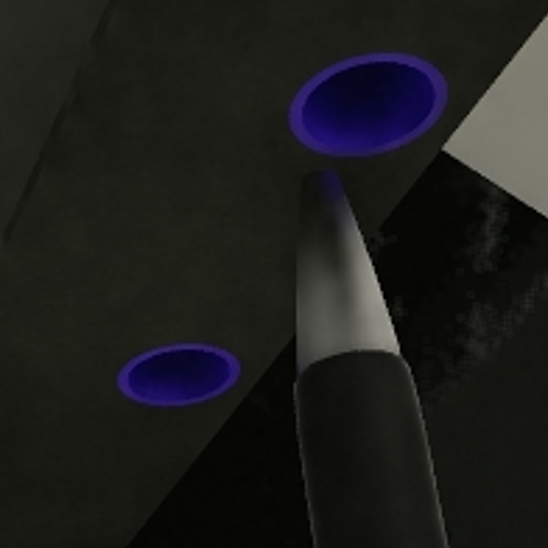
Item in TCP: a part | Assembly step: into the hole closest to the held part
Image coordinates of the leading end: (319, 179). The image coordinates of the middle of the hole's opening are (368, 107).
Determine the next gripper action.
Swing the part's back end 6° toward the viewer, pivoting on its leading end. Move the part 6 mm to the right. Then push it straight in.

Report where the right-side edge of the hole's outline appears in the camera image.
(435, 92)

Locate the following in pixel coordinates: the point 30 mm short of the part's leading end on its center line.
(371, 494)

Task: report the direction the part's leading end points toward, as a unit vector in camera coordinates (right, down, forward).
[-0.12, -0.93, 0.34]

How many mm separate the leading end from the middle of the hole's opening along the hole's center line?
7 mm

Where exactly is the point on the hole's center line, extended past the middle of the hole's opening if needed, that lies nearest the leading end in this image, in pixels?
(380, 165)

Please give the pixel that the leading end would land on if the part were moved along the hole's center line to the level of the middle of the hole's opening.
(308, 120)

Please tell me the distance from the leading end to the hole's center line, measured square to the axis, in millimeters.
6 mm
